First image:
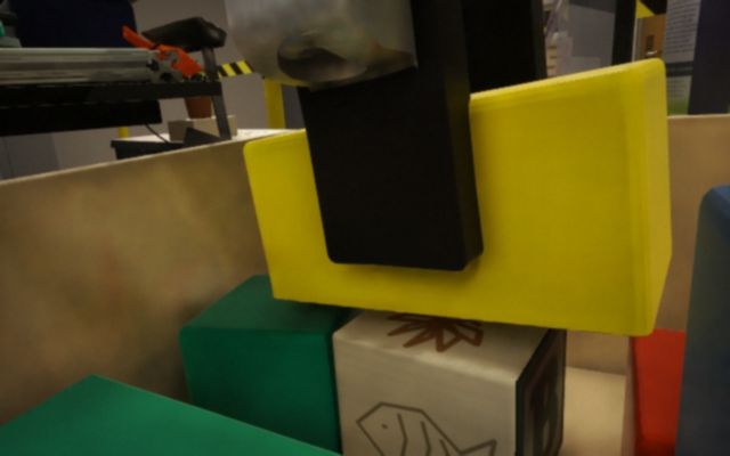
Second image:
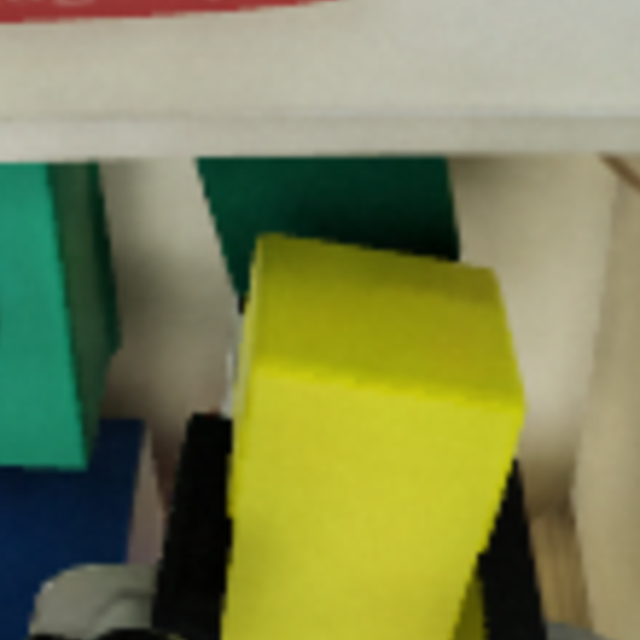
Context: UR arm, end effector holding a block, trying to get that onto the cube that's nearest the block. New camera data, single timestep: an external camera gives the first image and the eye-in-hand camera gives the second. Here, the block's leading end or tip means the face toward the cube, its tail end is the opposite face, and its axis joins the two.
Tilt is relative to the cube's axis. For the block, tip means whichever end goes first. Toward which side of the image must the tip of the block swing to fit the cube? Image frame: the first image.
Left

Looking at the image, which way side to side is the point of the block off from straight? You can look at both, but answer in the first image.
Right
